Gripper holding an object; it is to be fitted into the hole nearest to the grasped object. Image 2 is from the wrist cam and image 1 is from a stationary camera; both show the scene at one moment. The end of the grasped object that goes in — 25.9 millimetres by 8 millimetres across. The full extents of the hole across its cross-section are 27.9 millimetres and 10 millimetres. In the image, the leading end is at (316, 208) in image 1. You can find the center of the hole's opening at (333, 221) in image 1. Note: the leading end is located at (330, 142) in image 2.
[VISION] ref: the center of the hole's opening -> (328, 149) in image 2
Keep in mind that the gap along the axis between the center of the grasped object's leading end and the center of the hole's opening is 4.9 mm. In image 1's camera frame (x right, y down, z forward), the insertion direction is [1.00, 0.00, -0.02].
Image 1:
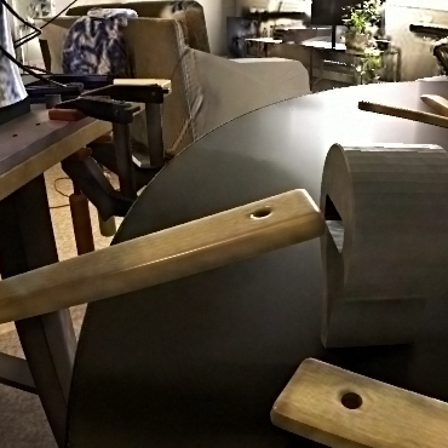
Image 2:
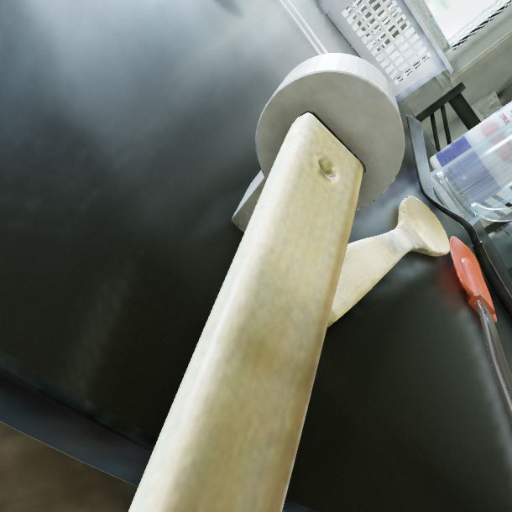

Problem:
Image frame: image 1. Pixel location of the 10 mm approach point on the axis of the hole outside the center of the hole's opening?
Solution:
(300, 222)
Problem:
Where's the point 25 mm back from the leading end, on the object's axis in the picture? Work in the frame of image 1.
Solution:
(237, 234)
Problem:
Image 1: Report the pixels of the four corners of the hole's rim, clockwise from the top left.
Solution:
(326, 190), (344, 224), (341, 257), (324, 218)
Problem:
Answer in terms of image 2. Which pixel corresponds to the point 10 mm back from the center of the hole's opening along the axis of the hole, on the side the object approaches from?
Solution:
(325, 161)
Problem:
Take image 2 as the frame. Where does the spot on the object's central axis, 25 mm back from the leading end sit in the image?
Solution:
(310, 196)
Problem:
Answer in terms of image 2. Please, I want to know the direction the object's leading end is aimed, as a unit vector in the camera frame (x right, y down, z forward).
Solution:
[0.25, -0.72, 0.65]
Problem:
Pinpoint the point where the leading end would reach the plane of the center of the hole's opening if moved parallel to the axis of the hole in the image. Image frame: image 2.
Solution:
(331, 137)
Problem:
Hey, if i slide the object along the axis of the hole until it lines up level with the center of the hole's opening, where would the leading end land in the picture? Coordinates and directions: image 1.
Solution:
(332, 208)
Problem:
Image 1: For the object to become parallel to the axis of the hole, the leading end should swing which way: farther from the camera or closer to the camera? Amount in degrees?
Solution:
1° farther
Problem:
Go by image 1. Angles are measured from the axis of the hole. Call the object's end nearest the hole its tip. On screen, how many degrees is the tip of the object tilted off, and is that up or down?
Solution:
17°, up
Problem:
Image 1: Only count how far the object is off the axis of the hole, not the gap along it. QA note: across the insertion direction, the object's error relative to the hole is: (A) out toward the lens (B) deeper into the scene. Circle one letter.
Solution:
B
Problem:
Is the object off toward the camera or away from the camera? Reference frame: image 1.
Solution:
away from the camera
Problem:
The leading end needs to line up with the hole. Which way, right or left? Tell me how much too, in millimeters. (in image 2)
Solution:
0 mm
